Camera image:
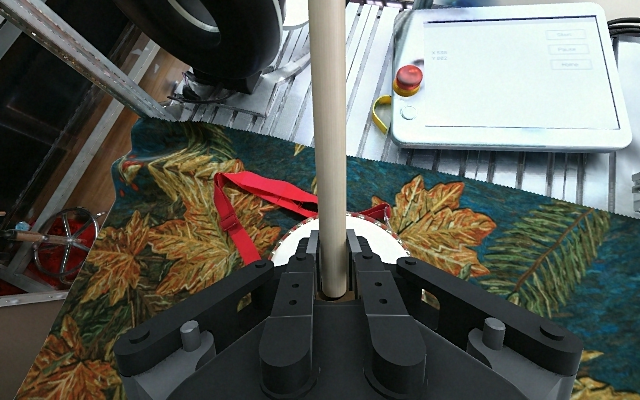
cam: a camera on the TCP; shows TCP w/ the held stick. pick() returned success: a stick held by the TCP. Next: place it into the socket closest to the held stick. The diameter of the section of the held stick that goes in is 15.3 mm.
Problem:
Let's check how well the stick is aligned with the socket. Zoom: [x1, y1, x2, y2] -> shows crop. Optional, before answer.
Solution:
[260, 210, 380, 330]
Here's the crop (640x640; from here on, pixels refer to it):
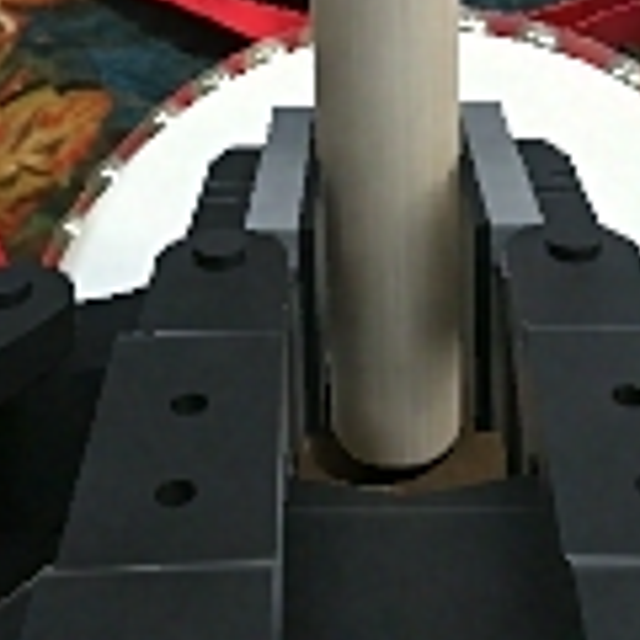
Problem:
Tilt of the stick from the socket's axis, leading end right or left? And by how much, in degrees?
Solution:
6° left
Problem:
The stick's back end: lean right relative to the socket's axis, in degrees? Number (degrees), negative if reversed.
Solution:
6
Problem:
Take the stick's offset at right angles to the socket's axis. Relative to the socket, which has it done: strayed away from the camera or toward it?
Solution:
toward
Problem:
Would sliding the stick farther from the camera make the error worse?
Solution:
No
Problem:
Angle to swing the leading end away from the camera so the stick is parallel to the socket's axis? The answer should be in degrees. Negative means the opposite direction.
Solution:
-1
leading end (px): (396,429)
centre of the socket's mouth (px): (382,431)
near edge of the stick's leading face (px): (402,474)
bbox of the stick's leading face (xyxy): [332, 388, 459, 474]
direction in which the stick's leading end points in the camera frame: [0.04, 0.95, 0.32]
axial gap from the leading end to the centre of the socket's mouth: 2 mm
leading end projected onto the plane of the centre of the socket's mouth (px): (398,443)
